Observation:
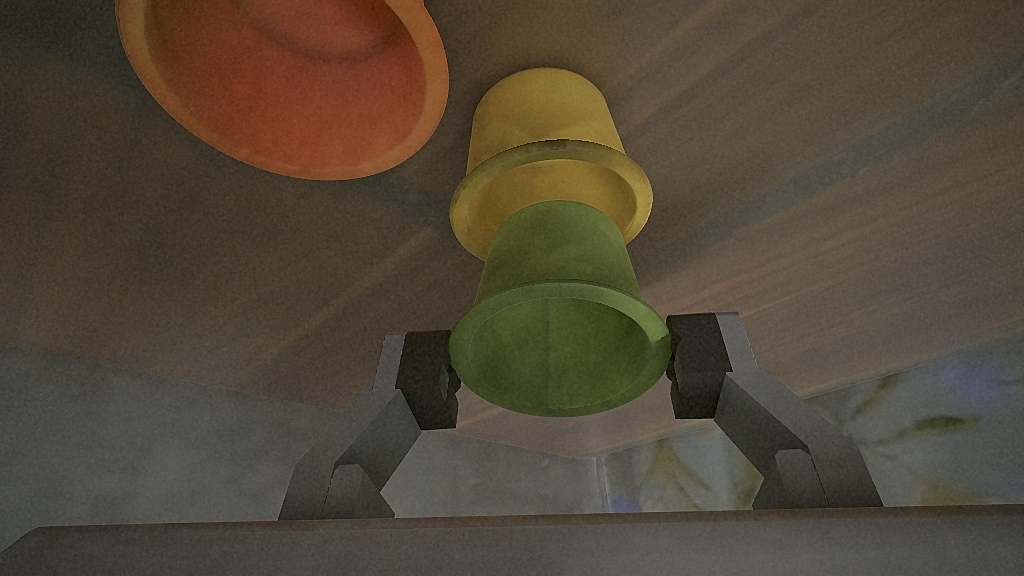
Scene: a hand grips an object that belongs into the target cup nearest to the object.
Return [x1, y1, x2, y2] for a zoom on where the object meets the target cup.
[360, 110, 710, 460]
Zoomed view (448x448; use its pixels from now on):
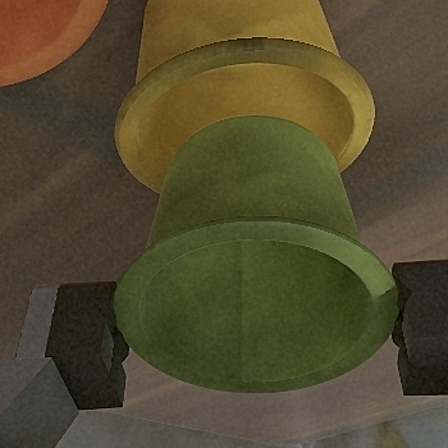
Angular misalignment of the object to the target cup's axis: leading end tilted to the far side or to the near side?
far side
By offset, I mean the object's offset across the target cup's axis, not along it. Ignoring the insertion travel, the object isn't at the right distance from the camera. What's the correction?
Bring it closer to the camera.
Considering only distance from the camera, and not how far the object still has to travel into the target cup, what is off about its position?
It is too far from the camera
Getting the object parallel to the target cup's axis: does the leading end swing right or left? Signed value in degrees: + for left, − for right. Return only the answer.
4
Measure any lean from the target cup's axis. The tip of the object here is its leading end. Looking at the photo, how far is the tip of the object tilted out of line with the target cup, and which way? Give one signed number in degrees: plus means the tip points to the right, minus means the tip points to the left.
4°
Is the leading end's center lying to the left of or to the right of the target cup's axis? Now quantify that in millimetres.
right, 0.5 mm
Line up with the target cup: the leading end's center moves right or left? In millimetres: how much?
left, 0.5 mm
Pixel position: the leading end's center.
(251, 181)
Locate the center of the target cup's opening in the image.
(244, 142)
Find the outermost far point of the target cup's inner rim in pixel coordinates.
(251, 200)
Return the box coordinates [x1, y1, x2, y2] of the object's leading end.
[166, 111, 338, 239]
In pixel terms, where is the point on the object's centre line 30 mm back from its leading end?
(254, 289)
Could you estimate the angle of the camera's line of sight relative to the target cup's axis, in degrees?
53°
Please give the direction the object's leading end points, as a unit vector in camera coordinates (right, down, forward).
[0.04, -0.71, 0.70]
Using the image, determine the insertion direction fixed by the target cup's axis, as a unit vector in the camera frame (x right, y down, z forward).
[-0.05, -0.86, 0.51]
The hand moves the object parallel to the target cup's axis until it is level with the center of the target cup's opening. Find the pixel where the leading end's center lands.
(248, 151)
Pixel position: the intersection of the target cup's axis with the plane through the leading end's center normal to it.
(248, 171)
